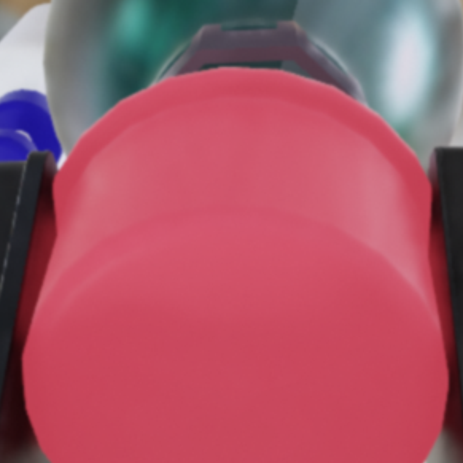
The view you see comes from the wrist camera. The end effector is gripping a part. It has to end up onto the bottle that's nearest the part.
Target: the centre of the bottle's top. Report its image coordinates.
[254, 166]
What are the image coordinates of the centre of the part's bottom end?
[242, 249]
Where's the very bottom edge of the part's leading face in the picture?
[242, 407]
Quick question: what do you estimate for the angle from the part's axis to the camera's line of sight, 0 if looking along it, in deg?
31 degrees
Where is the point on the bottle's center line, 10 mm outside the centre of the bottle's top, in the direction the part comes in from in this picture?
[253, 193]
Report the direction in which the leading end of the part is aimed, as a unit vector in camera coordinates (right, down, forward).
[0.04, -0.53, 0.84]
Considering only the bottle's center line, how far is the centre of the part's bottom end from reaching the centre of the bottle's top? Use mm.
Hard to tell from nearly end-on: probably 16 to 30 mm. A look from the side would help.
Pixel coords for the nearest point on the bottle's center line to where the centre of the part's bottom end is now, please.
[250, 250]
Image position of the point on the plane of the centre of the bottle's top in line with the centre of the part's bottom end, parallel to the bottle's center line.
[247, 165]
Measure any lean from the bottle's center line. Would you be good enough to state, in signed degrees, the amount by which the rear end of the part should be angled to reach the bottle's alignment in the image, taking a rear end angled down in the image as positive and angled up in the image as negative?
-12°
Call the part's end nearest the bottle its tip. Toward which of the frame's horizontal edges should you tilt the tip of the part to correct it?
Toward the bottom edge
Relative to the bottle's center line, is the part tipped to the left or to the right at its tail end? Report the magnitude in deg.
left, 1 degree
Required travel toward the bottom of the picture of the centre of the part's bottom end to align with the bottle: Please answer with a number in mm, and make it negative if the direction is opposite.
+0.1
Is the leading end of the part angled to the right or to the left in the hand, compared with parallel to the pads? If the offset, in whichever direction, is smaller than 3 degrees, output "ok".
ok
